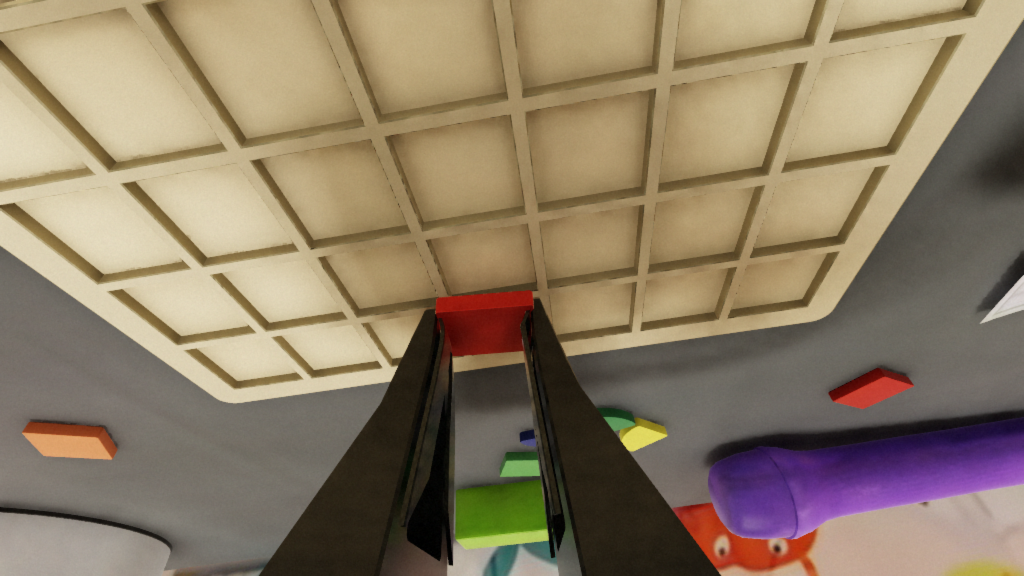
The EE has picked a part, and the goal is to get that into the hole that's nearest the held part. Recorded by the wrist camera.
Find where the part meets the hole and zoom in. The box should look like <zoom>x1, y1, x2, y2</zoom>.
<zoom>380, 160, 610, 390</zoom>
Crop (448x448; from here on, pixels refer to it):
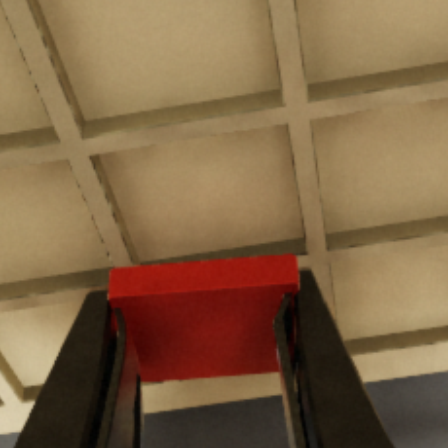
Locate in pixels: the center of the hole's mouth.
(206, 208)
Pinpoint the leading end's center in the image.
(212, 308)
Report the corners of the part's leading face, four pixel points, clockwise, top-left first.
(108, 266), (296, 251), (300, 343), (140, 355)
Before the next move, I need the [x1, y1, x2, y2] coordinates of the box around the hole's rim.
[90, 124, 307, 279]
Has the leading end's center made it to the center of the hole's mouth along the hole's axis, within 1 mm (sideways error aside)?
No
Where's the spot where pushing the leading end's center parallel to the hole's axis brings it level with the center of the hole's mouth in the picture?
(209, 254)
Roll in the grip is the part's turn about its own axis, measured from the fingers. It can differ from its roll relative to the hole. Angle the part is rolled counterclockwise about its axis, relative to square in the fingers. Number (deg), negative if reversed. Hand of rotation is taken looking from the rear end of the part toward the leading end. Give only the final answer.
1
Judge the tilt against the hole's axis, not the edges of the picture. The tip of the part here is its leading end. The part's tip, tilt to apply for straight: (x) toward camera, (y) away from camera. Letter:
y
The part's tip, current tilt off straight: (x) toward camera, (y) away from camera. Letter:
x
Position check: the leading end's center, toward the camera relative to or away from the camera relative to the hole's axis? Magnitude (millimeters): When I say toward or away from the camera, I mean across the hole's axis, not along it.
Away, 10 mm
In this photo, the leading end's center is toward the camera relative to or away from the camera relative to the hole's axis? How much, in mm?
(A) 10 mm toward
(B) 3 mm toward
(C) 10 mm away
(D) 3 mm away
C
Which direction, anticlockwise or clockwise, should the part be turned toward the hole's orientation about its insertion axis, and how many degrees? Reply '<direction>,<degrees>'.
anticlockwise,4
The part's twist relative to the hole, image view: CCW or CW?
CW
